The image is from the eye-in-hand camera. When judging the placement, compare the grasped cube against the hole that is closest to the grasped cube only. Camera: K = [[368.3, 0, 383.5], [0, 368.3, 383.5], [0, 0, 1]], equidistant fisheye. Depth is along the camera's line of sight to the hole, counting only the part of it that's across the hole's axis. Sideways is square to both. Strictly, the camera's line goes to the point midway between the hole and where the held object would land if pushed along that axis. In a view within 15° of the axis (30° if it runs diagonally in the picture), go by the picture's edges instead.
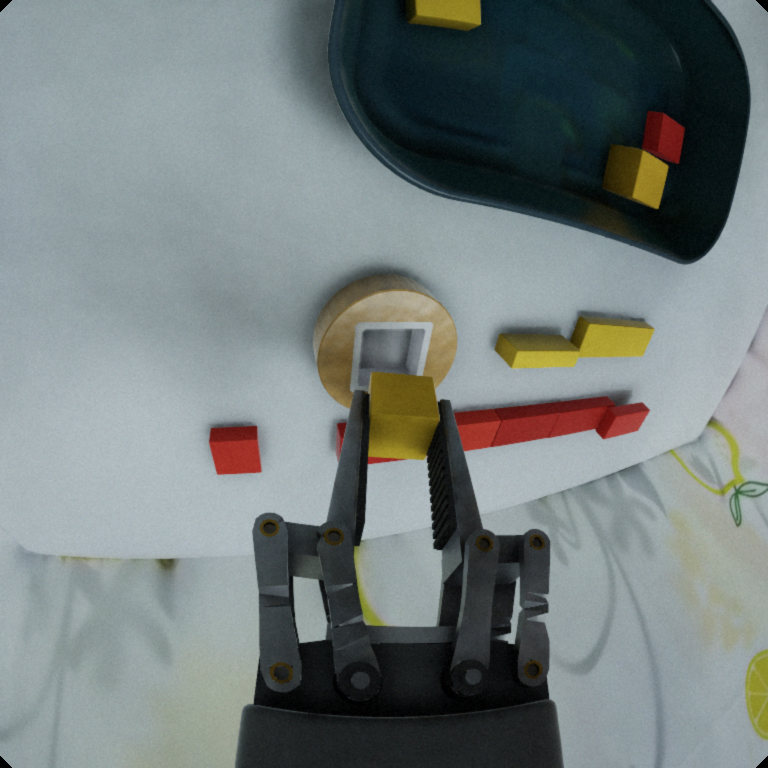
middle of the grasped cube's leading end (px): (397, 395)
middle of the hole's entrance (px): (390, 358)
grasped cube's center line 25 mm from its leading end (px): (400, 436)
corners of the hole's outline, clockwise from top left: (362, 329), (425, 328), (414, 382), (357, 386)
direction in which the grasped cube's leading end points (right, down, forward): [-0.01, -0.68, 0.73]

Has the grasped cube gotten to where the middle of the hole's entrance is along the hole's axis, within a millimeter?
no
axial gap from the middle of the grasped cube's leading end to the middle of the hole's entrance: 17.0 mm
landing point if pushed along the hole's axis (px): (388, 375)

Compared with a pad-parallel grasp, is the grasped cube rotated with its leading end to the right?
no

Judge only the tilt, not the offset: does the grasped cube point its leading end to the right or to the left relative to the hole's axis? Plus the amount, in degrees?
right, 16°

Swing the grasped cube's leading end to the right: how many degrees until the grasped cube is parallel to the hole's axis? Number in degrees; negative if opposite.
-16

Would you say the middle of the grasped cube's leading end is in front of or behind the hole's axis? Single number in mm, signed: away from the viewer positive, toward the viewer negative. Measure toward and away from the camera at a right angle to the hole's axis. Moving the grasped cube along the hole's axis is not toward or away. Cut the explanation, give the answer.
+9.5

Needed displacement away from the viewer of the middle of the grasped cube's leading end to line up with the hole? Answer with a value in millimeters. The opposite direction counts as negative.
-9.5

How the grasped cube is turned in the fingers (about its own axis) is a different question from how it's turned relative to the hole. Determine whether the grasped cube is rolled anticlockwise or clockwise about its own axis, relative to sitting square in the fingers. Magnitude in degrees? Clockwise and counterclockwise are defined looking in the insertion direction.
anticlockwise, 1°

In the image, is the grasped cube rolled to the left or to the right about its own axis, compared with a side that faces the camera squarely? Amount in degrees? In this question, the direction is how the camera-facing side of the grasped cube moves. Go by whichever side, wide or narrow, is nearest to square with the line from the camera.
right, 11°
